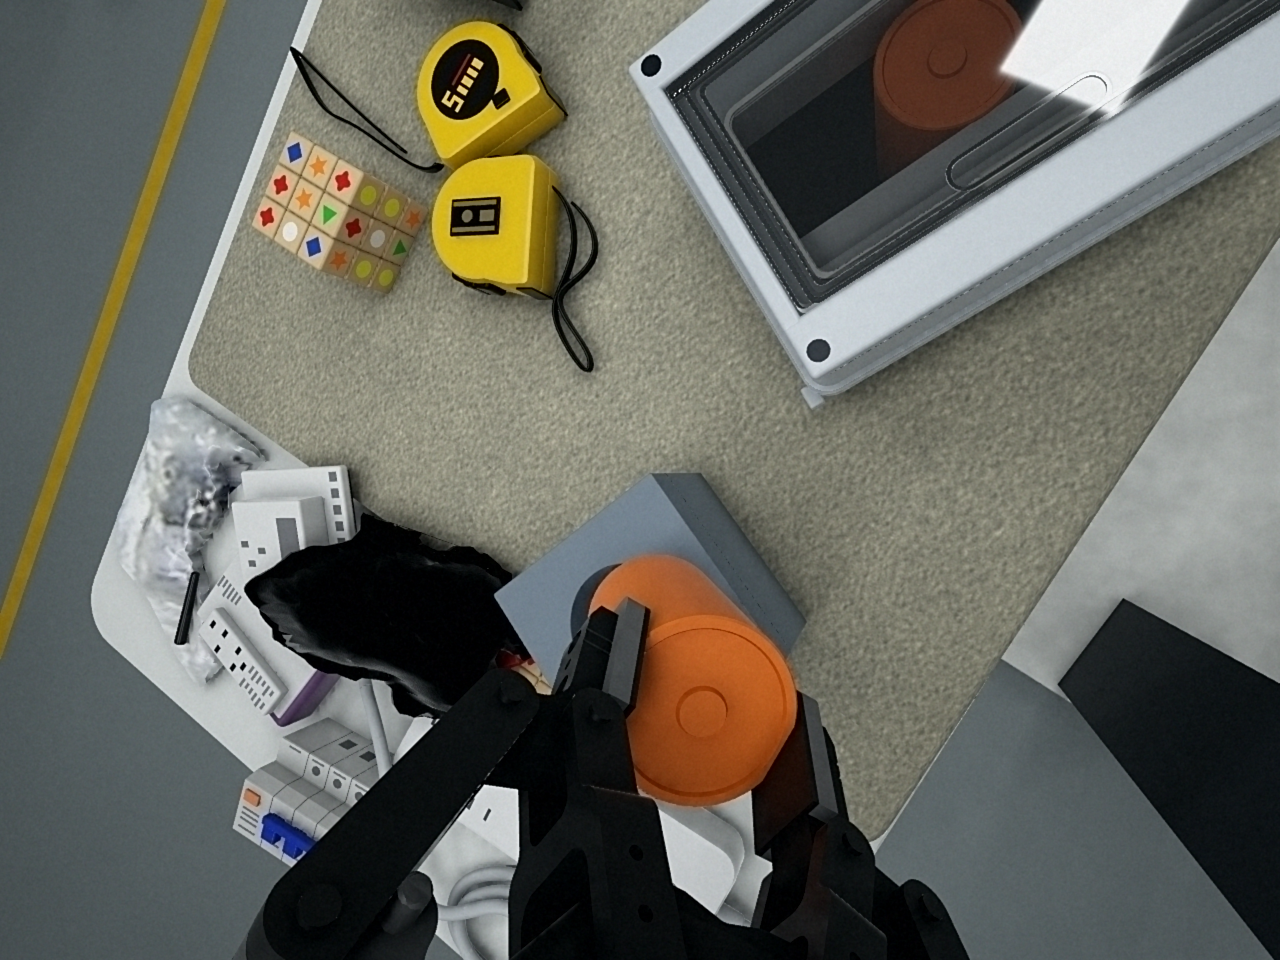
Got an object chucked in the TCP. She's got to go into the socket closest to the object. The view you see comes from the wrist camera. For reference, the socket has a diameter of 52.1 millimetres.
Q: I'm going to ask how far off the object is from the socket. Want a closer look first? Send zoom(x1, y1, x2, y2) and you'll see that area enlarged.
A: zoom(460, 350, 950, 840)
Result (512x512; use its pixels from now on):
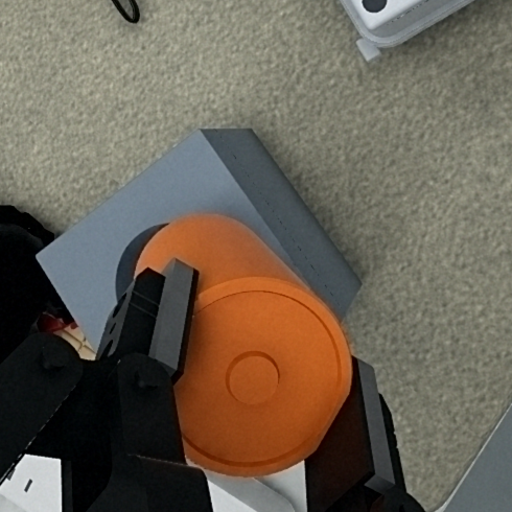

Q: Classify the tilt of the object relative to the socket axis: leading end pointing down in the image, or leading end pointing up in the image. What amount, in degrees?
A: up, 4 deg

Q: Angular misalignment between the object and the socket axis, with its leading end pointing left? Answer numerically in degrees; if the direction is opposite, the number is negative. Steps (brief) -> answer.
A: Leading end at (204, 283)
50 mm back along its center line: (230, 333)
If it were straight, that would be at (148, 319)
The difference has a component of 76.1 px right
At about 3.43 px/mm, that's 76.1 / 3.43 = 22.2 mm
Its back end leans asin(22.2 / 50) = 26° that way, so its leading end points left
So: 26

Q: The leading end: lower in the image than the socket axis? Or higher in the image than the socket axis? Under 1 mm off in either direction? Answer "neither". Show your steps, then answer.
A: Leading end at (204, 283), socket at (175, 289)
Gap along the axis ≈ 32.6 mm
Pushed straight in, it lands at (230, 265)
Its miss has a component of 27.8 px up in the image
Scale that way ≈ 2.56 px/mm
Offset = 27.8 / 2.56 = 10.9 mm
So: higher

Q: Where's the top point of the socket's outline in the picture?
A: (175, 222)

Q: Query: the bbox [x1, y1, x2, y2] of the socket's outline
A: [115, 223, 240, 355]

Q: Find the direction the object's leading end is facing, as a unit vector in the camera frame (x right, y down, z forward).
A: [-0.12, -0.08, 0.99]

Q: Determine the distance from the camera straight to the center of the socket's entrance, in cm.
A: 29.6 cm

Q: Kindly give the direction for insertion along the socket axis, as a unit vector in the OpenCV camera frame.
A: [0.33, -0.01, 0.94]
